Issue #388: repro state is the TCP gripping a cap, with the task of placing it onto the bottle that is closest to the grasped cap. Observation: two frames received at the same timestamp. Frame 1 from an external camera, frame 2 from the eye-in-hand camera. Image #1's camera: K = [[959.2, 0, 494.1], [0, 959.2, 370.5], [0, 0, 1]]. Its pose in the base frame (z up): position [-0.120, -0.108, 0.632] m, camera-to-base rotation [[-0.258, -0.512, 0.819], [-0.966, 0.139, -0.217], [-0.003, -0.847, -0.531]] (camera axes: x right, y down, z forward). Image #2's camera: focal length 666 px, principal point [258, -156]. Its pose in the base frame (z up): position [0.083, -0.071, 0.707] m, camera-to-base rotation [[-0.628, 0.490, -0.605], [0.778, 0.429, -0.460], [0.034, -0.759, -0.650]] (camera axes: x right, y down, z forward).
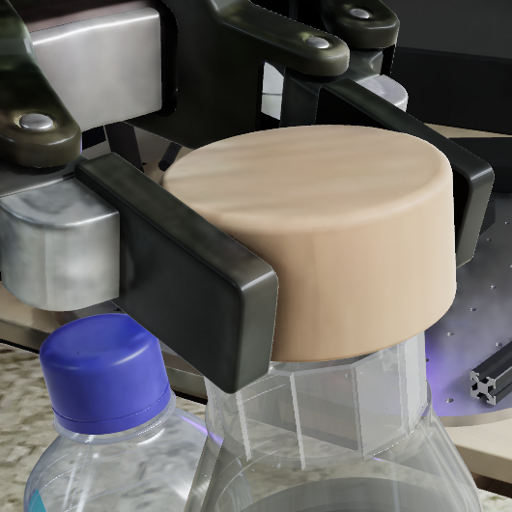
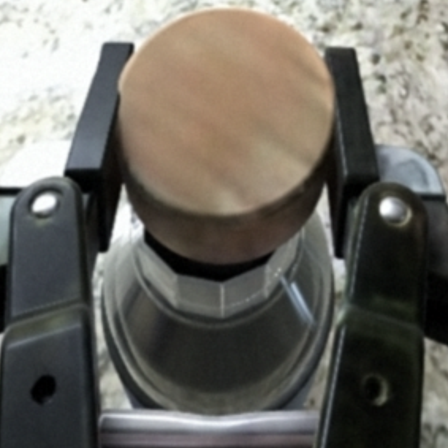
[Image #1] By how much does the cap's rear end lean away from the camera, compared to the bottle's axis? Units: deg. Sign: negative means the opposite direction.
1

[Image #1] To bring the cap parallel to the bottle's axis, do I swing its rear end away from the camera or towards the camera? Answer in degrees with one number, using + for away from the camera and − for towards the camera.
-1

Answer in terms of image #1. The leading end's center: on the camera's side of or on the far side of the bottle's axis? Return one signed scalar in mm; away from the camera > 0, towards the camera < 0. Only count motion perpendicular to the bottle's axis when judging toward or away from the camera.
-5.5

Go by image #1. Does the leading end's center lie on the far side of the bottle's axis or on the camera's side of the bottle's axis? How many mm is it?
5.5 mm to the camera's side

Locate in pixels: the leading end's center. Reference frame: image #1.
[321, 295]

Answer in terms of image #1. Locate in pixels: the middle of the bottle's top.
[310, 315]

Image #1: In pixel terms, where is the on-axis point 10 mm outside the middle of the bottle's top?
[304, 265]

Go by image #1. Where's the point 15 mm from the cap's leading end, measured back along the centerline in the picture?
[311, 213]

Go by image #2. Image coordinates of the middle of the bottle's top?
[216, 187]

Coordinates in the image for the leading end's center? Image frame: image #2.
[225, 149]

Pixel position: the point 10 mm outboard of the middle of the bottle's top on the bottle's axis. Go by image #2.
[215, 168]

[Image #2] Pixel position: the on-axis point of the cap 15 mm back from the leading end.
[225, 117]

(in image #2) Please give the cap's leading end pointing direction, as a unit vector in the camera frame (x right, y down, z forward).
[-0.03, 0.75, 0.66]

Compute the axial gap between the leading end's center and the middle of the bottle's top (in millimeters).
6.8

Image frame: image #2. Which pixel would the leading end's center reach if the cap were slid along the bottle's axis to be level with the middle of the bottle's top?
[225, 162]

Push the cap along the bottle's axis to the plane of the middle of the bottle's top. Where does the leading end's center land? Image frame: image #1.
[325, 329]
